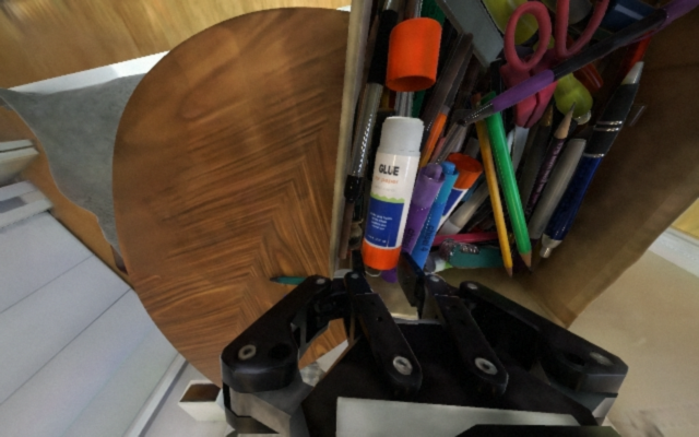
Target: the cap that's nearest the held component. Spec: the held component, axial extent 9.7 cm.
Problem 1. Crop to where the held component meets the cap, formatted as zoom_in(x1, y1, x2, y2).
zoom_in(300, 40, 570, 310)
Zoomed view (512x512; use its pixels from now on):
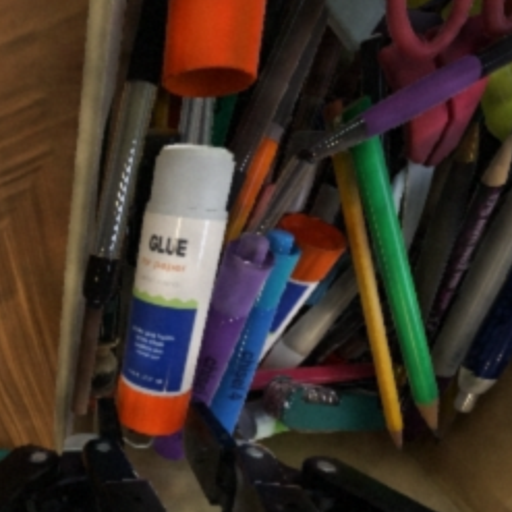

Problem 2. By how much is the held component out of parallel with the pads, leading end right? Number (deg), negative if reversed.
1.2

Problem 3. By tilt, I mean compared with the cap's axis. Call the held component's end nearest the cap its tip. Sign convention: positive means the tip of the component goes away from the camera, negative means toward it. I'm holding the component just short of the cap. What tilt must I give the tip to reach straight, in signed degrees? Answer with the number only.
3.6

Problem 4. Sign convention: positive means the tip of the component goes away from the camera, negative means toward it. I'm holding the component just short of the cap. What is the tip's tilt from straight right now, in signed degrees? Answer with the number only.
-3.6

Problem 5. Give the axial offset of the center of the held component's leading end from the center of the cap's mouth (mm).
19 mm

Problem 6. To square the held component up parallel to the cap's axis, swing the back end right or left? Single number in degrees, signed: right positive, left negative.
4.8

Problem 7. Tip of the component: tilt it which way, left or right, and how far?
4.8° to the left

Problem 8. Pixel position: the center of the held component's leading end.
(196, 149)

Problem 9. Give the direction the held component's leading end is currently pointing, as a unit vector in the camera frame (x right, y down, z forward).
[0.10, -0.94, -0.32]

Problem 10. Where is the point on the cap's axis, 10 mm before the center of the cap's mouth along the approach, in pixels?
(204, 119)

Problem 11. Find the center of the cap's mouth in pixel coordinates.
(207, 83)

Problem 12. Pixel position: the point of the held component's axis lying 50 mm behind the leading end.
(171, 304)

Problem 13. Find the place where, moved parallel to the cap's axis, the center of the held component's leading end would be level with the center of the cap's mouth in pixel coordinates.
(202, 80)

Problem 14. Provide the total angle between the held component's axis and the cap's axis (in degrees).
6.0°
